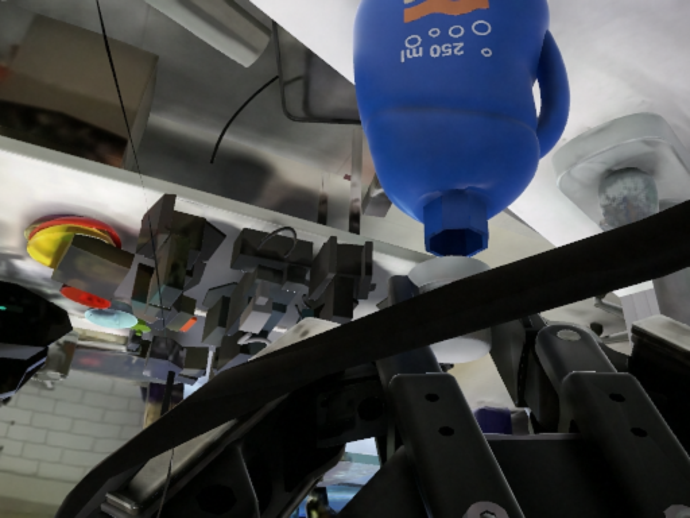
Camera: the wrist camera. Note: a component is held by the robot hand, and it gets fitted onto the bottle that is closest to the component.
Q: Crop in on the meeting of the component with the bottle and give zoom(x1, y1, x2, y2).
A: zoom(330, 190, 560, 420)
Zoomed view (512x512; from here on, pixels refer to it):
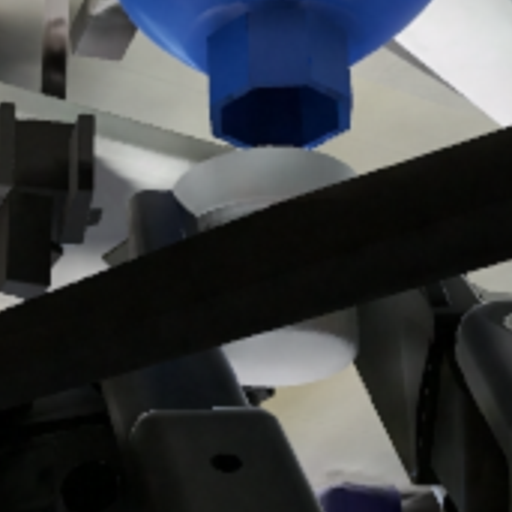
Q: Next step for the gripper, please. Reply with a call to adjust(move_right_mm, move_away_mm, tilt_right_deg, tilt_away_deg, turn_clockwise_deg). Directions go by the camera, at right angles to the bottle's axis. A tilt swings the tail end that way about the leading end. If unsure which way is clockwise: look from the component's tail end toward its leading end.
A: adjust(2.5, -1.9, -2, 1, 0)
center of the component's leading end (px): [265, 192]
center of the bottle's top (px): [280, 118]
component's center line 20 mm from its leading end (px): [279, 334]
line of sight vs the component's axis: 61°
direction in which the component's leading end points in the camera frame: [0.01, -0.86, 0.51]
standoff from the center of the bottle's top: 10 mm
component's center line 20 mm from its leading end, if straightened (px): [273, 335]
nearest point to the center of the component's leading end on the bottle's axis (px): [284, 184]
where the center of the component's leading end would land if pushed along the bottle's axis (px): [261, 126]
